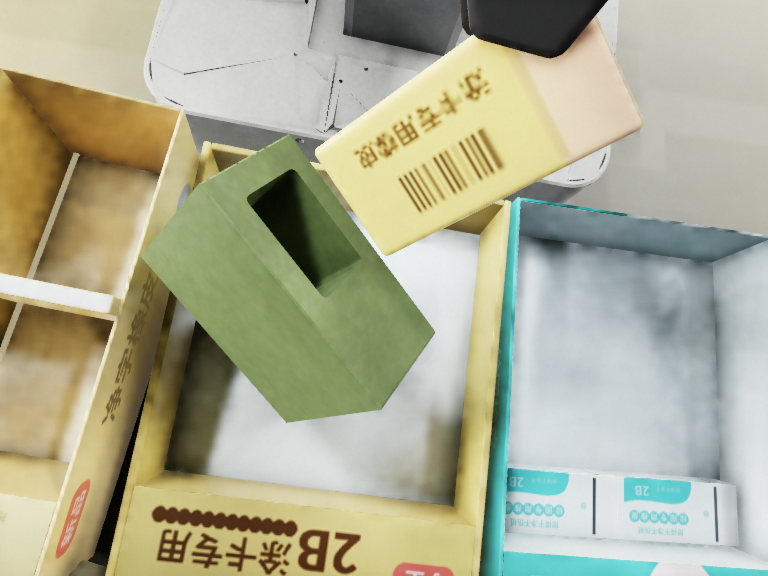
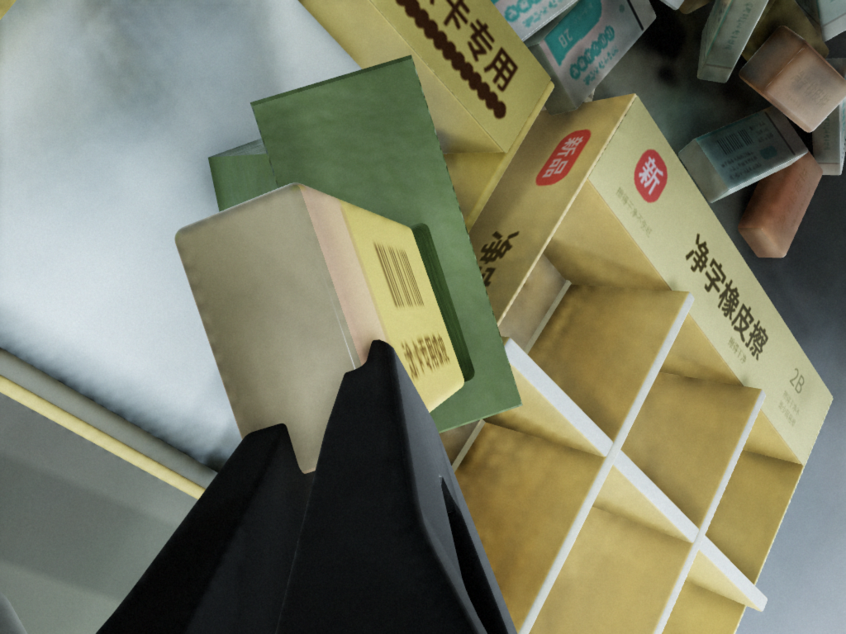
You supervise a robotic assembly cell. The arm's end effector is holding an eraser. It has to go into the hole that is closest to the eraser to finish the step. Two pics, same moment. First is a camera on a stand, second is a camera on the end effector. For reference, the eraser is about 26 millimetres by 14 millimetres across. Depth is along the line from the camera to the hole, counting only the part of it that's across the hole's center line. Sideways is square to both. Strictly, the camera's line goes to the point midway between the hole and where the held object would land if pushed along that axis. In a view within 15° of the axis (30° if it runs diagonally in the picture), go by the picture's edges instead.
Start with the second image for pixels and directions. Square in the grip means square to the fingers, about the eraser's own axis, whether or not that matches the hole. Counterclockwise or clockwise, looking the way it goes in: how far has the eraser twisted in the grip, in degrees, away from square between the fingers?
counterclockwise, 2.1 degrees

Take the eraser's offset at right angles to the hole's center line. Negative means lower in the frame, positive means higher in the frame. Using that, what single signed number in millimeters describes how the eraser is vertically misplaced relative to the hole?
-0.7 mm

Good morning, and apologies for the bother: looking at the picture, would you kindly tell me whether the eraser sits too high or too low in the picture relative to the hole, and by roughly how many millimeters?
Too low, by 0.7 mm

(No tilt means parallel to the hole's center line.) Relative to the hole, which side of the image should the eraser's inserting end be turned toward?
Left

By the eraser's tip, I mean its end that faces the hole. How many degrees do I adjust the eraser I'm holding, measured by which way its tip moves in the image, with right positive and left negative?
-15.4°

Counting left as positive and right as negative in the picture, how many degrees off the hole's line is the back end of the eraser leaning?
15.4°

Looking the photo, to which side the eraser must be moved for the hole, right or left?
Right

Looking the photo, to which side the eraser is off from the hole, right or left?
Left

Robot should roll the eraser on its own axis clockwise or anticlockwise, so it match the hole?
clockwise
